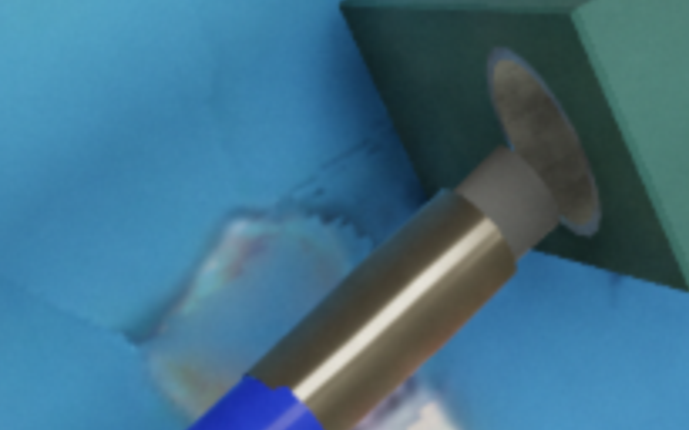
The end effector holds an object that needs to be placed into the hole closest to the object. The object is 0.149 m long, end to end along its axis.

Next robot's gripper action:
Tilt the object's back end 13 degrees toward the top of the picture and 4 degrees further from the camera, pivoting on its leading end. Move the object 2.5 mm toward the top of the picture. Then guide it straight in.
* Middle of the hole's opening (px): (542, 142)
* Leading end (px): (528, 185)
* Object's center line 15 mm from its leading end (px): (399, 306)
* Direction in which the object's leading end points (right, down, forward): [0.69, -0.64, 0.33]
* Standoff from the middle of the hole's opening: 3.0 mm
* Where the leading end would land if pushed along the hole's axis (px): (558, 168)
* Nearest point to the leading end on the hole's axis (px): (511, 159)
